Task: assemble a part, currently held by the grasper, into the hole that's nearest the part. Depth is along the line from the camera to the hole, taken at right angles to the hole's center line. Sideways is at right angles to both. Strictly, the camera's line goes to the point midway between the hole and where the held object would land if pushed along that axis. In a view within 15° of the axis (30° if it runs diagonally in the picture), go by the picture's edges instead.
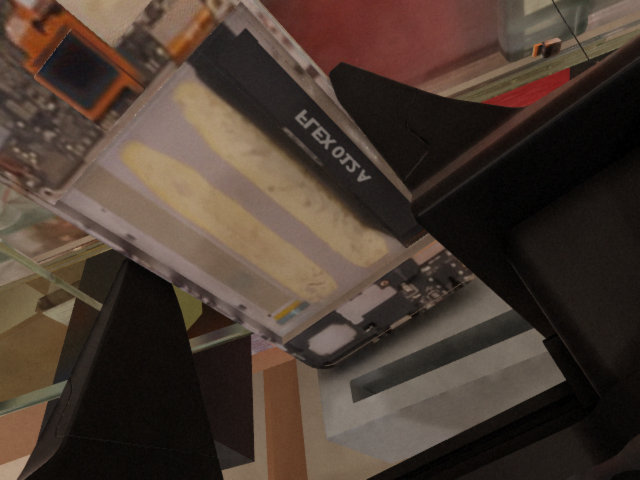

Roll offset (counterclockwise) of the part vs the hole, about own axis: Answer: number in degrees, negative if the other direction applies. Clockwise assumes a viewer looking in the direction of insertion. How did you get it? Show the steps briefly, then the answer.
Across its leading end, its midline runs from [330, 363] to [480, 267]
Matched to the hole, that would run from [329, 357] to [483, 273]
So it's rolled about 5° counterclockwise
Answer: 5
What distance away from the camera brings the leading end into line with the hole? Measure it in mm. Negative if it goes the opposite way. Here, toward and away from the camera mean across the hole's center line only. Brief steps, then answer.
Leading end at [400, 319], hole at [443, 352]
Gap along the axis ≈ 8.3 mm
Pushed straight in, it lands at [412, 328]
Its miss has a component of 39.4 px away from the camera
Scale that way ≈ 2.71 px/mm
Offset = 39.4 / 2.71 = 14.5 mm
Answer: -14.5
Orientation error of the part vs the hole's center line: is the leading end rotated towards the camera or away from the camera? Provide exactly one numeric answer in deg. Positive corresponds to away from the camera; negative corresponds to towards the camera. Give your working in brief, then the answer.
Leading end at [400, 319]
50 mm back along its center line: [294, 235]
If it were straight, that would be at [307, 245]
The difference has a component of 18.6 px away from the camera
At about 2.36 px/mm, that's 18.6 / 2.36 = 7.9 mm
Its rear end leans asin(7.9 / 50) = 9° that way, so its leading end points towards the camera
Answer: -9
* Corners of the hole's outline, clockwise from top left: [349, 381], [546, 294], [559, 317], [353, 403]
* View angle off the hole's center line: 30°
